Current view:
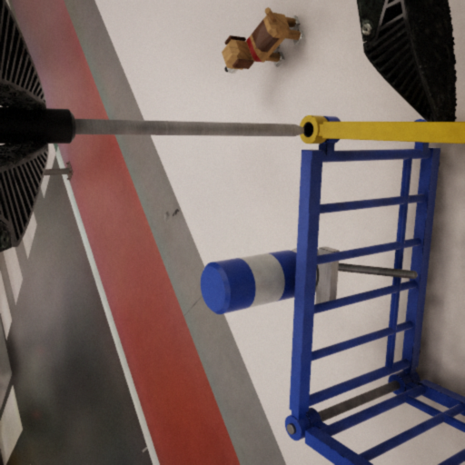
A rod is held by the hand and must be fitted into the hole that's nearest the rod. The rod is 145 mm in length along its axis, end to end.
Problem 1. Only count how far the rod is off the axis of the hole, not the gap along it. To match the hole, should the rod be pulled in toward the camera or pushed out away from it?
Pushed out

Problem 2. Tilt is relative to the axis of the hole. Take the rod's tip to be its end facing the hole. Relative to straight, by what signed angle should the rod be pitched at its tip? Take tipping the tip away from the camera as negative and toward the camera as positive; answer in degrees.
-5°
